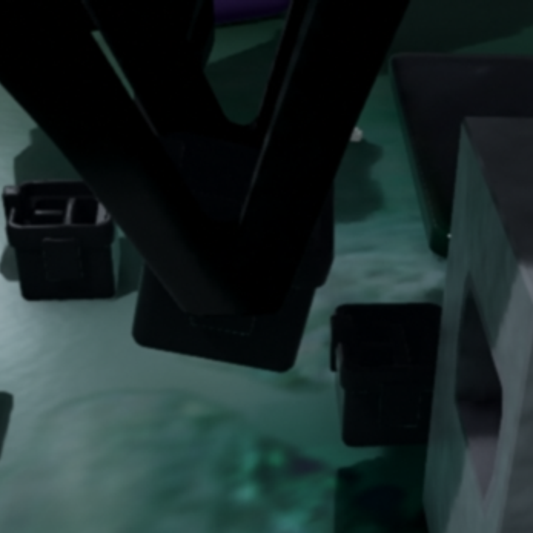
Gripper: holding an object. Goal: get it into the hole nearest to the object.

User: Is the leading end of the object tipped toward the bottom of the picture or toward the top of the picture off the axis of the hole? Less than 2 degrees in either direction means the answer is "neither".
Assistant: down
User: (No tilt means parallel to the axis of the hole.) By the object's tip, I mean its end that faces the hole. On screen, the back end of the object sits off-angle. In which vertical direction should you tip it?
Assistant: Down
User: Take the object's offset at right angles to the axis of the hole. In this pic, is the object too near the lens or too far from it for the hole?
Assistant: Too near
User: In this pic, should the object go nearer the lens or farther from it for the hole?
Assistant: Farther
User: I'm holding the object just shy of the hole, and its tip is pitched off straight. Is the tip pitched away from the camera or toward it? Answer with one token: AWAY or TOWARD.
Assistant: AWAY
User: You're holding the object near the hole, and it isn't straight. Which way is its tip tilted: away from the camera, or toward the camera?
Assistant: away
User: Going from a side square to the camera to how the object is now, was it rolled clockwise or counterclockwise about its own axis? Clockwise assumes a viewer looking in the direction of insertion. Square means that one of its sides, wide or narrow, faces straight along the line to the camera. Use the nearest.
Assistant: clockwise
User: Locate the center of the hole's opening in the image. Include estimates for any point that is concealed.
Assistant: [477, 393]
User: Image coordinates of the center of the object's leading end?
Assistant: [320, 269]
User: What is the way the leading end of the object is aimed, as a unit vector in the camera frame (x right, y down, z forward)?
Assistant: [0.96, 0.19, 0.22]
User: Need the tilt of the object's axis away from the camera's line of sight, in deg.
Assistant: 83 degrees
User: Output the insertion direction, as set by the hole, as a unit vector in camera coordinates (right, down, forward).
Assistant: [0.99, -0.02, 0.15]
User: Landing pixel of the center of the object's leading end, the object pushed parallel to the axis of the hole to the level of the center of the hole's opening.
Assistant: [479, 268]
